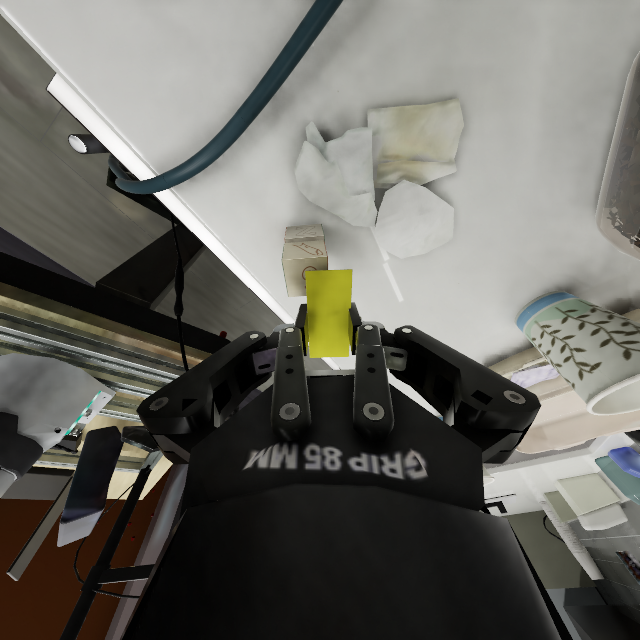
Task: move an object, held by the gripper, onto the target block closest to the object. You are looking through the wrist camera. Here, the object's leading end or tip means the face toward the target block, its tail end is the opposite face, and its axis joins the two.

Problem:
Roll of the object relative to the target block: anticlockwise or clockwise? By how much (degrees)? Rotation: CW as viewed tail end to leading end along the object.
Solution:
1.2 degrees clockwise
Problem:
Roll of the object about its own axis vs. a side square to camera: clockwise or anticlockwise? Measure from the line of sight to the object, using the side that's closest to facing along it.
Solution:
Clockwise
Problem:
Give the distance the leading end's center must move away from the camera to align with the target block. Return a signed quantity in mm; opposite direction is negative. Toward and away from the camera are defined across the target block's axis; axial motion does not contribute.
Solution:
-20.1
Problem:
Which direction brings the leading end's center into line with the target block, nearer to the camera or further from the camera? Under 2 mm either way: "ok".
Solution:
Nearer
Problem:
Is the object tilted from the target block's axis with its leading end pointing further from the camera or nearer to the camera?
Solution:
Nearer
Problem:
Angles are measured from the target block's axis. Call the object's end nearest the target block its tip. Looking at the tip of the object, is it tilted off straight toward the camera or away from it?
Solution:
Toward
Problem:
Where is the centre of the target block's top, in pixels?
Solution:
(306, 278)
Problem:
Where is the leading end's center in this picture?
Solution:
(328, 305)
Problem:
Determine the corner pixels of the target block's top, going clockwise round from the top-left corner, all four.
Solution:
(280, 259), (328, 256), (329, 294), (287, 297)
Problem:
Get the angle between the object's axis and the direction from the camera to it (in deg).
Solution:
43.4
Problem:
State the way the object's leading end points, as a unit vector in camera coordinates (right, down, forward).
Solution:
[-0.01, -0.74, 0.68]
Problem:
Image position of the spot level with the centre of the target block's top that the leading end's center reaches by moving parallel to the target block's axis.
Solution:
(327, 299)
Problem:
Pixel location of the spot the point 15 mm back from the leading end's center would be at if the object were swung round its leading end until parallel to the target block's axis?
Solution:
(330, 318)
